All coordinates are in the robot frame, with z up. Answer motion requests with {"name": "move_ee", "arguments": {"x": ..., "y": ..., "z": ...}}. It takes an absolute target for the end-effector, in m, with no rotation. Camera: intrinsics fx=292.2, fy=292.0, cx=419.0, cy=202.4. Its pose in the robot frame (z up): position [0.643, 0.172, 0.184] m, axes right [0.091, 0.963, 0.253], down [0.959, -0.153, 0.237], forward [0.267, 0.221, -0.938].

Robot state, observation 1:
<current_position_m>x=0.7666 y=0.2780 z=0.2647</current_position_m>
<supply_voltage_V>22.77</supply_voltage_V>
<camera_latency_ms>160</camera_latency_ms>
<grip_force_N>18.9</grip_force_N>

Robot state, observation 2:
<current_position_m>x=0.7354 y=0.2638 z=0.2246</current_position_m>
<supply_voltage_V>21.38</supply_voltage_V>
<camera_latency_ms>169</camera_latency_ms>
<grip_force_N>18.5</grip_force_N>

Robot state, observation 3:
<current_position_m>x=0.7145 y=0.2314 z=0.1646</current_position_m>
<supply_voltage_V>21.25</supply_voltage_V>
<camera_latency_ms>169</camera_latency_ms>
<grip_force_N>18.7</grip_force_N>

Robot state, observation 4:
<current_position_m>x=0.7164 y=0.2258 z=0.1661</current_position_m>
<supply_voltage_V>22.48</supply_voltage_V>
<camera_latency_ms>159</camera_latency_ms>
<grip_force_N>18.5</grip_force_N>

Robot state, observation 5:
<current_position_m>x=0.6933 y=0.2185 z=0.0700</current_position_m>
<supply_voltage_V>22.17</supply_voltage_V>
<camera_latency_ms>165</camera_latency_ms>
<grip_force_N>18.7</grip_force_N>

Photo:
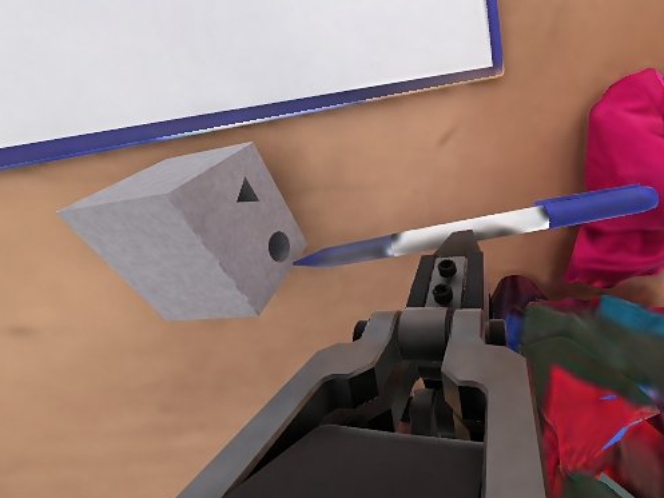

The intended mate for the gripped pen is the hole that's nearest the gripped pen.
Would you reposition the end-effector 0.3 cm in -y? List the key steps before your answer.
Now at x=0.6933 y=0.2185 z=0.0700
Move by x=0.0000 y=-0.0030 z=0.0000
x: 0.6933 + 0.0000 = 0.6933
y: 0.2185 - 0.0030 = 0.2155
z: 0.0700 + 0.0000 = 0.0700
Final answer: {"name": "move_ee", "arguments": {"x": 0.6933, "y": 0.2155, "z": 0.0700}}
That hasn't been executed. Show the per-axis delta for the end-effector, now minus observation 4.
x=-0.0231 y=-0.0073 z=-0.0961
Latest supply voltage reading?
22.17 V
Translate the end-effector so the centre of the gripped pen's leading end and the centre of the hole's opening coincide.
{"name": "move_ee", "arguments": {"x": 0.6852, "y": 0.2136, "z": 0.0664}}
